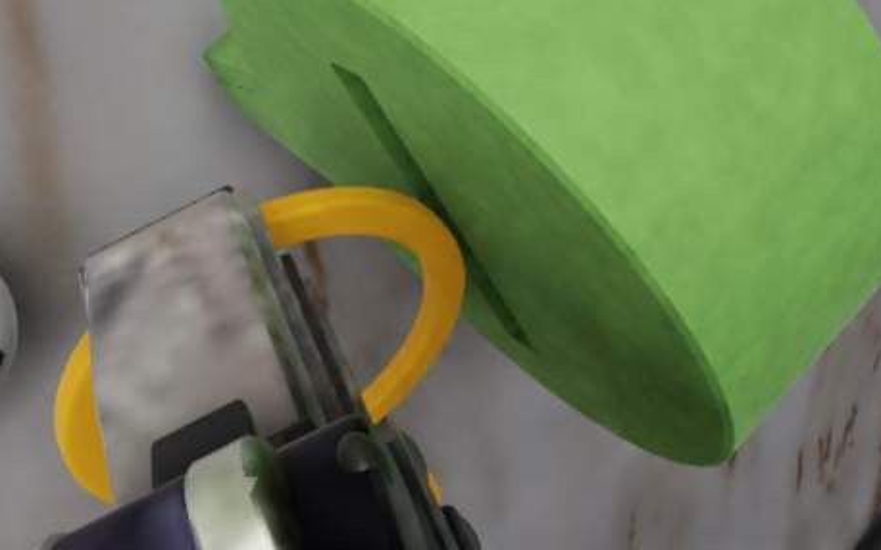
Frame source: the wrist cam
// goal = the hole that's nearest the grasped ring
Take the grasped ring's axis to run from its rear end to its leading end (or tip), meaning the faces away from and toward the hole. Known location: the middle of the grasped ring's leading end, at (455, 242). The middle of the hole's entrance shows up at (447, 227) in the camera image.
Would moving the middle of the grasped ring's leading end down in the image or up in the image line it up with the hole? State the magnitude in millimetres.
up, 2.4 mm

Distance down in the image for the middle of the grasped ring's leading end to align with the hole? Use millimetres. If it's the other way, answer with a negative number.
-2.4

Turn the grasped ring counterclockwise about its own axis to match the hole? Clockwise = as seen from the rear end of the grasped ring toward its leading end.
yes

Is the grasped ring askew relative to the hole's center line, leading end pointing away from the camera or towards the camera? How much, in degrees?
towards, 4.1 deg

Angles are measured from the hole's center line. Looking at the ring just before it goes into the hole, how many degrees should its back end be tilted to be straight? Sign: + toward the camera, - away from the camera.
+4.1°

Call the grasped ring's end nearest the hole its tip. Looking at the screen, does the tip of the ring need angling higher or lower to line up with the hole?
Higher

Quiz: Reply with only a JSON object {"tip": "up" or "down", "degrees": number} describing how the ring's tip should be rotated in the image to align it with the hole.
{"tip": "up", "degrees": 10.4}

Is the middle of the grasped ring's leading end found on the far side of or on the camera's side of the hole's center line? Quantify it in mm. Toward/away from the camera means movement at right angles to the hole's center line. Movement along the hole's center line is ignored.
far side, 0.5 mm

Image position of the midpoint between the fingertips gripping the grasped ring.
(195, 252)

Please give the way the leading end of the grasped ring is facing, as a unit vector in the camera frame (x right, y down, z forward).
[0.83, -0.56, 0.10]

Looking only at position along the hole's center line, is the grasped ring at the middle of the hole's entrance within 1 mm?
yes

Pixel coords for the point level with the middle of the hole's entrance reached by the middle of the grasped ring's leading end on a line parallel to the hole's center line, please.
(458, 239)

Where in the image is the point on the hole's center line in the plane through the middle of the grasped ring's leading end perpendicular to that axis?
(444, 230)
